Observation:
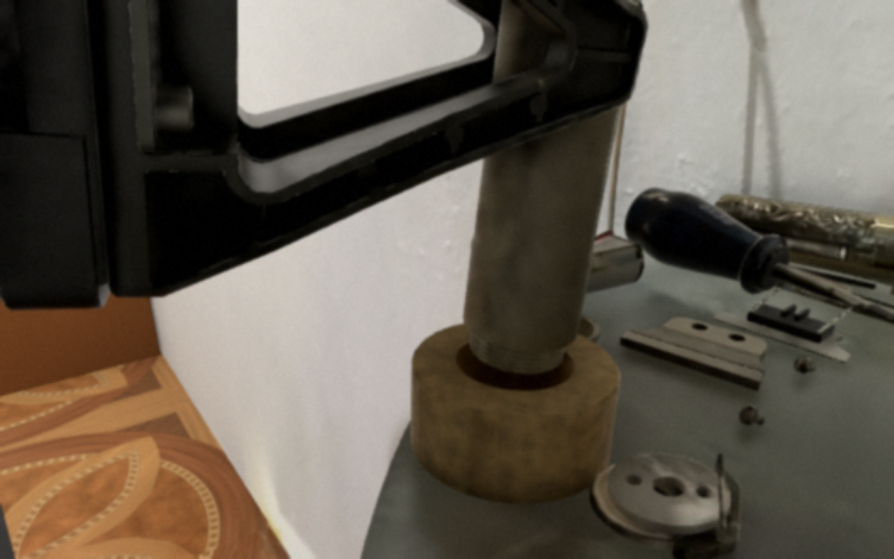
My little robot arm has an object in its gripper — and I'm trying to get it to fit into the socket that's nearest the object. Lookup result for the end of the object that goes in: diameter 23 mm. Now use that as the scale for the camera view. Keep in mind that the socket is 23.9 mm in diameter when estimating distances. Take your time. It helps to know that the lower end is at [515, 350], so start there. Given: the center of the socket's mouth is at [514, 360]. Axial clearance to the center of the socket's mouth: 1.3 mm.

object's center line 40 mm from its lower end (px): [546, 155]
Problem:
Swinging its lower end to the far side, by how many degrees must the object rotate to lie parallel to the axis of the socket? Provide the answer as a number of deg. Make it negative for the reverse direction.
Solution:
-1
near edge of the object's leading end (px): [513, 374]
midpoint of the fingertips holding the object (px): [591, 54]
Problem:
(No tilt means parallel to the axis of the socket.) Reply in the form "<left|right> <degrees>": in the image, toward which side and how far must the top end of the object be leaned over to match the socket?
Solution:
left 4
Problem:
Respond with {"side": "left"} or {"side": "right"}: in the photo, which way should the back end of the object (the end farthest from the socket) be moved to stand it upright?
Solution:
{"side": "left"}
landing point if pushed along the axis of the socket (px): [515, 356]
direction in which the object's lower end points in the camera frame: [-0.10, 0.92, 0.38]
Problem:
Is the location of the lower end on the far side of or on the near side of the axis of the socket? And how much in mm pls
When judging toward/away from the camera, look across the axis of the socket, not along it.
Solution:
far side, 2 mm
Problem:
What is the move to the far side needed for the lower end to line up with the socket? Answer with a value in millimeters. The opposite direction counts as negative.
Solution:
-2
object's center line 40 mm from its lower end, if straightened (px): [529, 153]
